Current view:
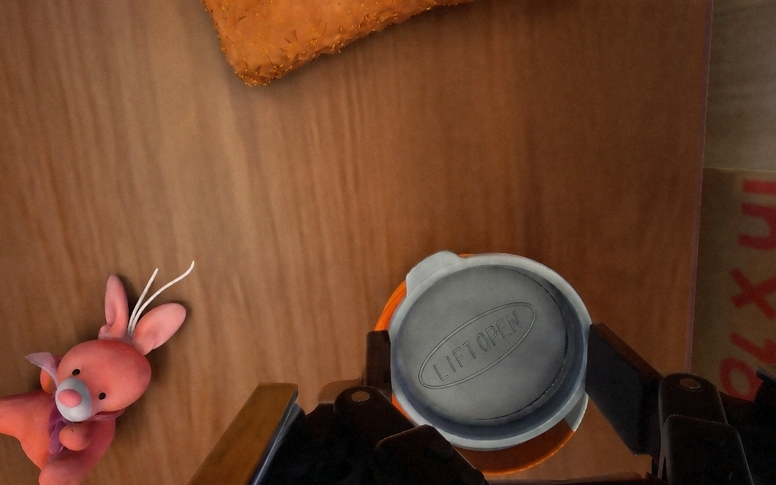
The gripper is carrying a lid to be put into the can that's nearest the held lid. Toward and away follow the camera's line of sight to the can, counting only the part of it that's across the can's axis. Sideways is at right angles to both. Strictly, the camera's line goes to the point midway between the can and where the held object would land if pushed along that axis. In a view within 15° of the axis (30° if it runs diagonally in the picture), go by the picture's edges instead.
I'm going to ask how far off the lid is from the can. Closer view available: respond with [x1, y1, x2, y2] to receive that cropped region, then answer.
[280, 35, 730, 485]
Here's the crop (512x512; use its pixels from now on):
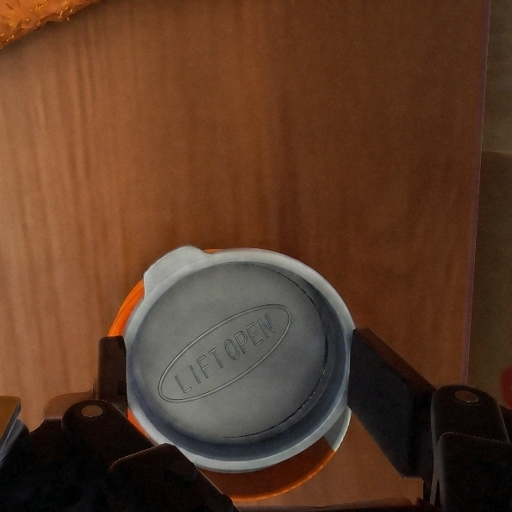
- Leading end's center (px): (232, 351)
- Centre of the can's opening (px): (248, 409)
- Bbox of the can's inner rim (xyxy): [148, 315, 349, 498]
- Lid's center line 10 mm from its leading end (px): (239, 367)
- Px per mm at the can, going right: 3.3
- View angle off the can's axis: 33°
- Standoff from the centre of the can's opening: 2.0 mm
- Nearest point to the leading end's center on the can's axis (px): (249, 413)
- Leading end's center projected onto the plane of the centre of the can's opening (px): (230, 349)
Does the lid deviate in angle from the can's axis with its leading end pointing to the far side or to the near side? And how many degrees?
1° to the far side
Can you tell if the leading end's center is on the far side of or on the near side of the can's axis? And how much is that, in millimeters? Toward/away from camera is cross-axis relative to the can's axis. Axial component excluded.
20.7 mm to the near side
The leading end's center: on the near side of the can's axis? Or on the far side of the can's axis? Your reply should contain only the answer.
Near side
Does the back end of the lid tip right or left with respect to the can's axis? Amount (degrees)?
1° left
